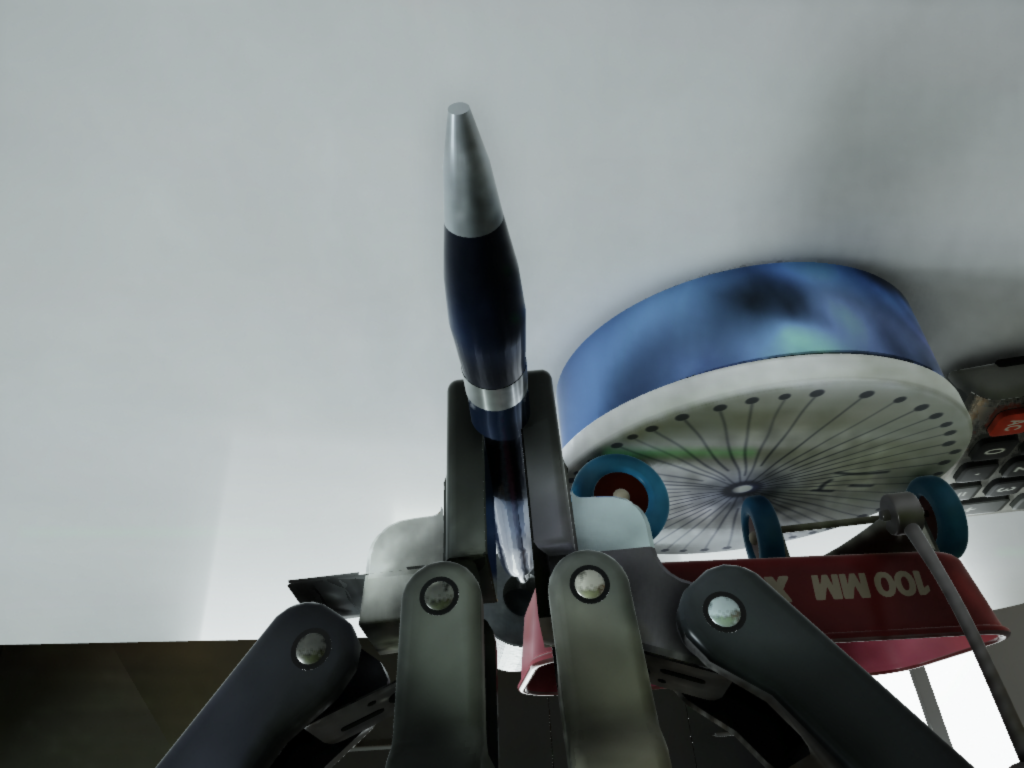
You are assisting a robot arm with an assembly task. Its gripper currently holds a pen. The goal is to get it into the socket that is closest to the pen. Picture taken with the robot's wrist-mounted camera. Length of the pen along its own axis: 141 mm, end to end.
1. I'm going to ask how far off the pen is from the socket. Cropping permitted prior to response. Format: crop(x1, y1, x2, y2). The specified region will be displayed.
crop(450, 520, 600, 670)
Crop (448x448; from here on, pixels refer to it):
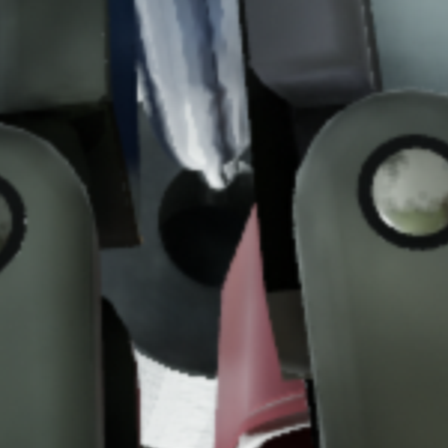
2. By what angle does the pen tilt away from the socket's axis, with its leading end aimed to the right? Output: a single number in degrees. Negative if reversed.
9
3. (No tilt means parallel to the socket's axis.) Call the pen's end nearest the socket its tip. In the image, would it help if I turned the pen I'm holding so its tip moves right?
No
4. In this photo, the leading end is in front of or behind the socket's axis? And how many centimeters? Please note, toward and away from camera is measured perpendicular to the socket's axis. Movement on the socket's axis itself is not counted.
behind, 0.26 cm
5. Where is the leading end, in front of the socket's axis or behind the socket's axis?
behind
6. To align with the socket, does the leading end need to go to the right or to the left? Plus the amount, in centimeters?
right, 0.17 cm
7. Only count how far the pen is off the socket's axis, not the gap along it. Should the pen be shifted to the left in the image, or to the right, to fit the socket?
It should be shifted to the right.
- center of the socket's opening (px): (220, 221)
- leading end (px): (218, 169)
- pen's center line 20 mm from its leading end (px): (206, 84)
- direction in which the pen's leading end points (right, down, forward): [0.06, 0.59, 0.80]
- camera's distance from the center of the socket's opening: 20.0 cm
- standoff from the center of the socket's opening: 0.63 cm
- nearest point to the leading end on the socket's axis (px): (226, 202)
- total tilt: 9°
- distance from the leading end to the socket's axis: 0.31 cm
